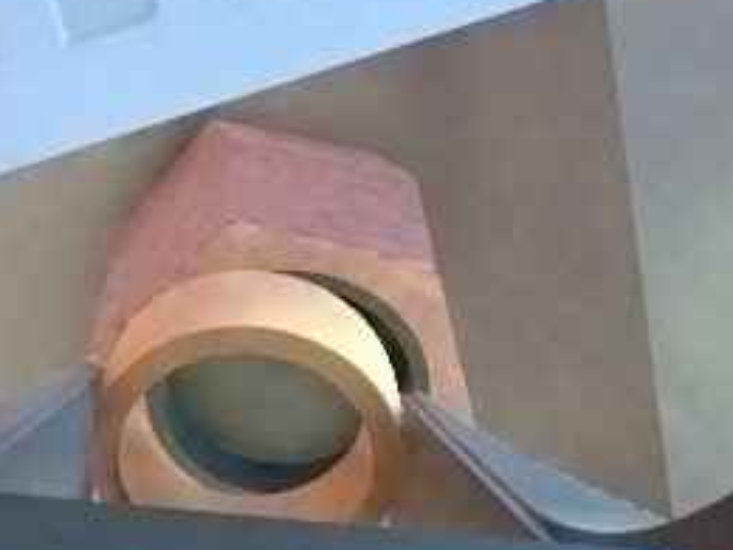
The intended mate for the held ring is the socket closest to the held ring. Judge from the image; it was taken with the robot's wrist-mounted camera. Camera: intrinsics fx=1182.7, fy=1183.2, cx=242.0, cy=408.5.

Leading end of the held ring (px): (249,401)
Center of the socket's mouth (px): (286,397)
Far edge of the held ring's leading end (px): (250,517)
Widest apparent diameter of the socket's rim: 252 px
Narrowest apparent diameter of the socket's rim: 209 px
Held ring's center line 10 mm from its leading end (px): (246,440)
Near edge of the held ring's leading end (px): (248,268)
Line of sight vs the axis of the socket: 33.8°
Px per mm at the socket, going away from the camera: 5.0
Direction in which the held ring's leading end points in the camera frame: [0.04, -0.53, 0.85]
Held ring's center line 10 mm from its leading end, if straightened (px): (248,443)
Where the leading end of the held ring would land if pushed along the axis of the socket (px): (252,306)

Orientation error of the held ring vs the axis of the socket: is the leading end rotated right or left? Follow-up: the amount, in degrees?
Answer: 1.3° right

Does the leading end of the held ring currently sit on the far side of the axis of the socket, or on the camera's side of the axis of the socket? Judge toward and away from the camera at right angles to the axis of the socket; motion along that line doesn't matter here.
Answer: Camera's side
